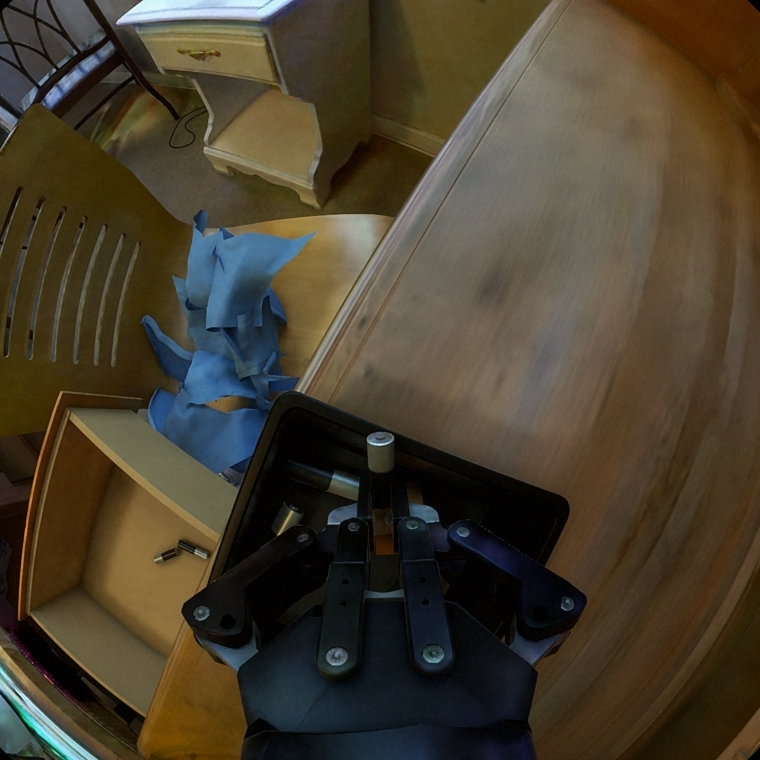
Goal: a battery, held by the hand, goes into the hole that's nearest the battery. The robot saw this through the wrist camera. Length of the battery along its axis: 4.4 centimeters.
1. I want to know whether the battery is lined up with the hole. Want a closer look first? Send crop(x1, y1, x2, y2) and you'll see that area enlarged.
crop(330, 430, 450, 550)
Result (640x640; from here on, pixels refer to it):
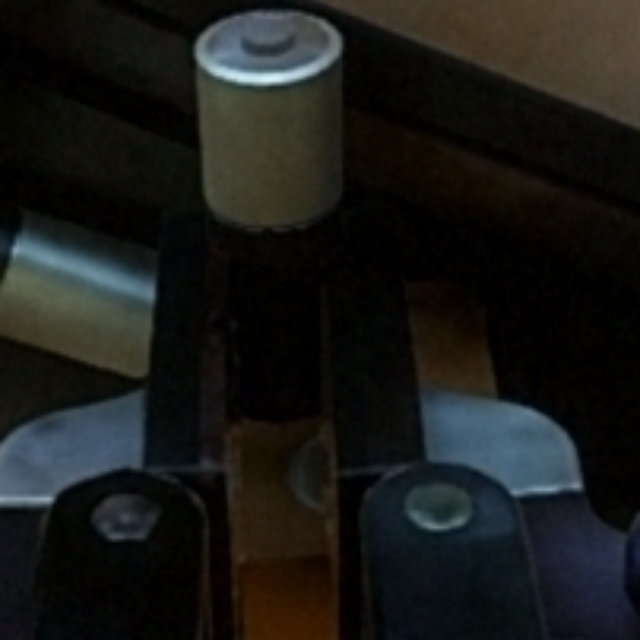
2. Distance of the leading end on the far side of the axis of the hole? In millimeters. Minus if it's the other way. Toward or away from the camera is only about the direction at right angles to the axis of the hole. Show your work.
Leading end at [281, 390], hole at [370, 470]
Gap along the axis ≈ 9.9 mm
Pushed straight in, it lands at [283, 454]
Its miss has a component of 17.6 px away from the camera
Scale that way ≈ 7.8 px/mm
Offset = 17.6 / 7.8 = 2.3 mm
Answer: 2.3
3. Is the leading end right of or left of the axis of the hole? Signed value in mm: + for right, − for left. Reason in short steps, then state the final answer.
Leading end at [281, 390], hole at [370, 470]
Gap along the axis ≈ 9.9 mm
Pushed straight in, it lands at [283, 454]
Its miss has a component of 86.1 px left
Scale that way ≈ 10.22 px/mm
Offset = 86.1 / 10.22 = 8.4 mm
Answer: -8.4
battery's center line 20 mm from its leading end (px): [275, 242]
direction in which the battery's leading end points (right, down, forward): [0.03, 0.87, 0.49]
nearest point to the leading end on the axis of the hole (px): [371, 406]
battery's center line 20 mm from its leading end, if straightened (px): [275, 244]
